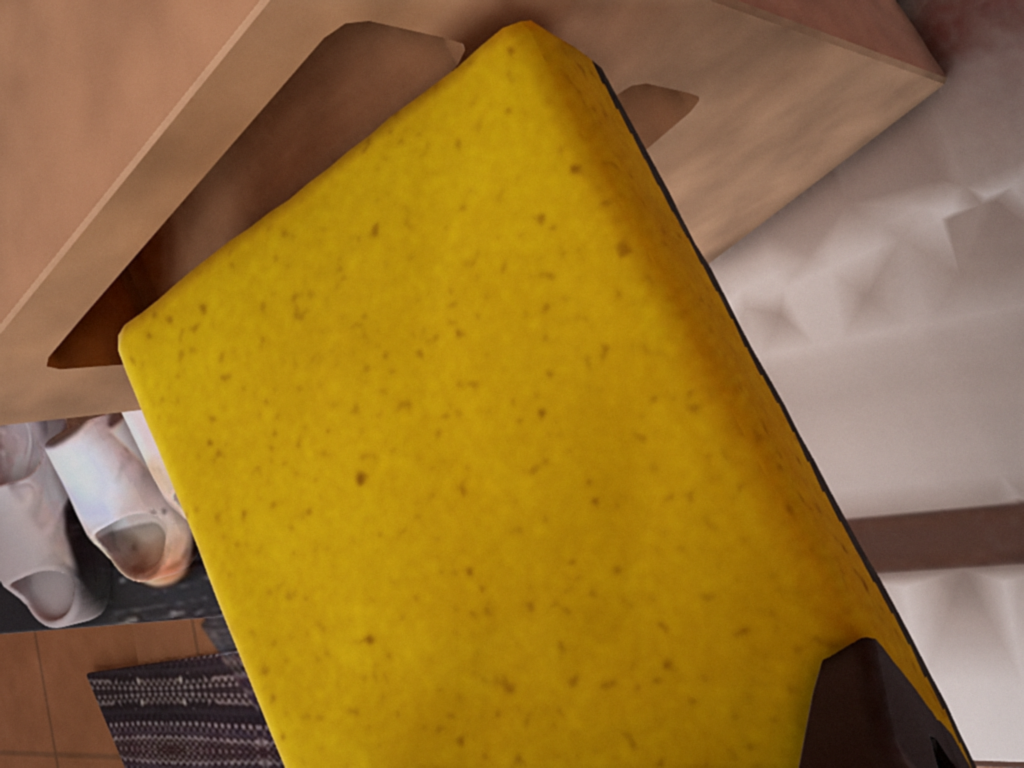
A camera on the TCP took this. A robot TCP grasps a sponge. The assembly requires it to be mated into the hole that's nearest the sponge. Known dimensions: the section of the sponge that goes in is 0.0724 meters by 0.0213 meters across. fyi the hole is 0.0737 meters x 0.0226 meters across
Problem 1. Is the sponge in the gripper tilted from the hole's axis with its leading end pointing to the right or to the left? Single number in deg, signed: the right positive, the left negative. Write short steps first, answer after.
Leading end at (338, 193)
50 mm back along its center line: (503, 542)
If it were straight, that would be at (511, 537)
The difference has a component of 9.1 px to the left
At about 8.42 px/mm, that's 9.1 / 8.42 = 1.1 mm
Its rear end leans asin(1.1 / 50) = 1° that way, so its leading end points to the right
Answer: 1
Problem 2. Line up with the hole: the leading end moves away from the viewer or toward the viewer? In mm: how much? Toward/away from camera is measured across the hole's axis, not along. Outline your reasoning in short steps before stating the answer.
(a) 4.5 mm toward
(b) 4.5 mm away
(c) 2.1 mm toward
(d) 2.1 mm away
Leading end at (338, 193), hole at (240, 219)
Gap along the axis ≈ 3.5 mm
Pushed straight in, it lands at (327, 171)
Its miss has a component of 7.6 px toward the viewer
Scale that way ≈ 3.61 px/mm
Offset = 7.6 / 3.61 = 2.1 mm
Answer: d
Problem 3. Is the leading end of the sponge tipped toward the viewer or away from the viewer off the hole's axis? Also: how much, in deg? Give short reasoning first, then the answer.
If it were straight, the sponge would be seen about 64° from end-on
It's seen about 65° from end-on
Its rear end leans 65 - 64 = 1° away from the viewer, so its leading end points toward the viewer
Answer: 1° toward
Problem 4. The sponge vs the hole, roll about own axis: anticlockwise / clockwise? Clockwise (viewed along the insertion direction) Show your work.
Across its leading end, its midline runs from (158, 331) to (553, 27)
Matched to the hole, that would run from (194, 331) to (523, 15)
So it's rolled about 11° clockwise
Answer: clockwise
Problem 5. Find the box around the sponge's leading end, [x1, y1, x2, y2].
[106, 3, 587, 335]
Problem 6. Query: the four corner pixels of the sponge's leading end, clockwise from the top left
(106, 327), (515, 3), (587, 49), (206, 335)
